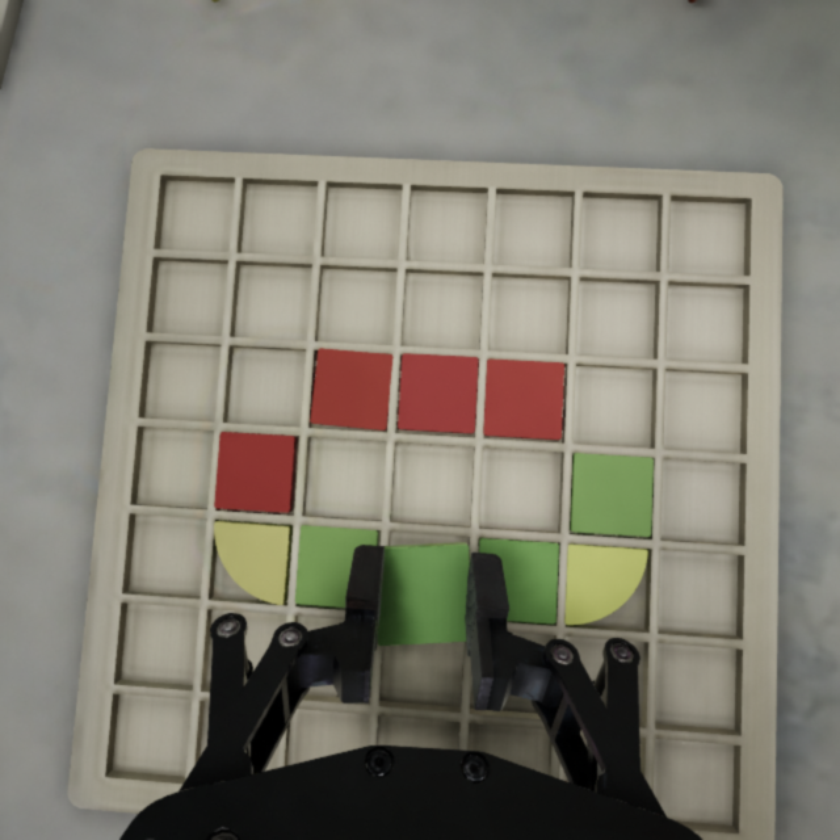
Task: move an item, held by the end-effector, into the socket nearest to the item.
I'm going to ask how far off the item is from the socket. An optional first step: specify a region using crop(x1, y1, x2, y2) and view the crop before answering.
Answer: crop(340, 460, 550, 670)
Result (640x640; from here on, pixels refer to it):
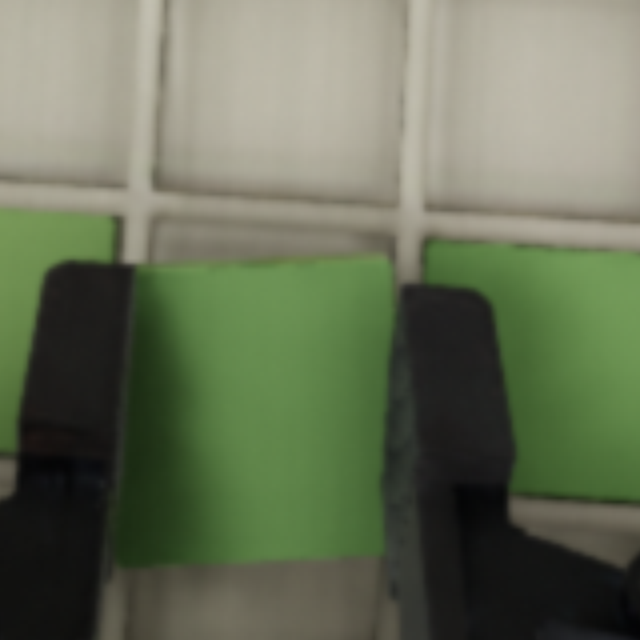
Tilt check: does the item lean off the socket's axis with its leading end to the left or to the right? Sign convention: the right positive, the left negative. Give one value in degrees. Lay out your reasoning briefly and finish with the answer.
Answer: Leading end at [253, 402]
10 mm back along its center line: [257, 433]
If it were straight, that would be at [250, 434]
The difference has a component of 7.6 px to the right
At about 11.84 px/mm, that's 7.6 / 11.84 = 0.6 mm
Its tail end leans asin(0.6 / 10) = 3° that way, so its leading end points to the left
=> -3
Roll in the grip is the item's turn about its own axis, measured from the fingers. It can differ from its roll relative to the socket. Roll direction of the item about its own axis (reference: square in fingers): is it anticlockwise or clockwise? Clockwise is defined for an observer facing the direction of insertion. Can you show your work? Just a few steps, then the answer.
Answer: Across its leading end, its midline runs from [111, 409] to [394, 395]
Square in the fingers, that would run from [112, 392] to [394, 411]
So it's rolled about 6° anticlockwise
=> Anticlockwise
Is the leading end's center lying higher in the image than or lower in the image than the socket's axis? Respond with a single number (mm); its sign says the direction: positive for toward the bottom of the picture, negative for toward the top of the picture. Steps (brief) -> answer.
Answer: Leading end at [253, 402], socket at [266, 352]
Gap along the axis ≈ 25.5 mm
Pushed straight in, it lands at [260, 337]
Its miss has a component of 14.5 px toward the top of the picture
Scale that way ≈ 9.49 px/mm
Offset = 14.5 / 9.49 = 1.5 mm
=> -1.5
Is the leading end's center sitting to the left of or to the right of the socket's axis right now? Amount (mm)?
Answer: Left, 0.6 mm
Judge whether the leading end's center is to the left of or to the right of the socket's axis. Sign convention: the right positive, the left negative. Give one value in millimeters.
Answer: -0.6
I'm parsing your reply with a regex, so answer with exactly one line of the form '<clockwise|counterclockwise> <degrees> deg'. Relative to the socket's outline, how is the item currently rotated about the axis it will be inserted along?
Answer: counterclockwise 6 deg
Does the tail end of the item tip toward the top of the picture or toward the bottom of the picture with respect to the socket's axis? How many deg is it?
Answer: Up, 1°
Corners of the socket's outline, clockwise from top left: [149, 217], [398, 234], [384, 488], [133, 470]
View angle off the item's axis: 14°
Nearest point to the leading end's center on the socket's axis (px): [259, 419]
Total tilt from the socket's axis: 4°
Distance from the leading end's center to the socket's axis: 1.6 mm
